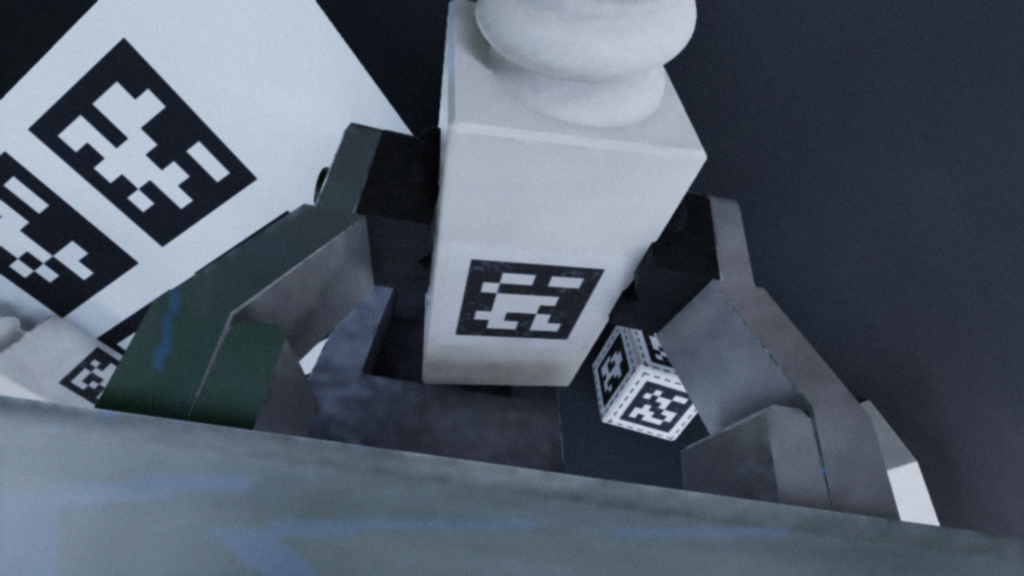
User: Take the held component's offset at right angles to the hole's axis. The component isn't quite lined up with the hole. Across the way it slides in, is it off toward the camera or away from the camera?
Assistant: toward
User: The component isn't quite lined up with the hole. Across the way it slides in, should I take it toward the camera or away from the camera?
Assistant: away
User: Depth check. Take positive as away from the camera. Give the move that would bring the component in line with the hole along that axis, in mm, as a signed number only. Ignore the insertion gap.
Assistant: +2.3
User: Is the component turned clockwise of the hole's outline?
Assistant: No.
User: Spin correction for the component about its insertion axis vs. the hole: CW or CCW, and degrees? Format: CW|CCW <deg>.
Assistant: CW 9
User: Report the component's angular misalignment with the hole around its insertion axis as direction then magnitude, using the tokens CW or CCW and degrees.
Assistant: CCW 9
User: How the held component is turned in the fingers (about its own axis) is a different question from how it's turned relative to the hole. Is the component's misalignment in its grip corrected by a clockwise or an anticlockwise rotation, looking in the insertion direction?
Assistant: Clockwise
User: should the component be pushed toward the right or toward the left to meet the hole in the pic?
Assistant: toward the left
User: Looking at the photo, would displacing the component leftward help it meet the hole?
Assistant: Yes
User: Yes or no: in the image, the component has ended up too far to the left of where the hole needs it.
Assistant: No
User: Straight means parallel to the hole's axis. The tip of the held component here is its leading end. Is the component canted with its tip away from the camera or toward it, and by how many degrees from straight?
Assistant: Tip away from the camera, 18°
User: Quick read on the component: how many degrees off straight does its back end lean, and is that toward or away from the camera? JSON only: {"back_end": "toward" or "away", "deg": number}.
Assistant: {"back_end": "toward", "deg": 18}
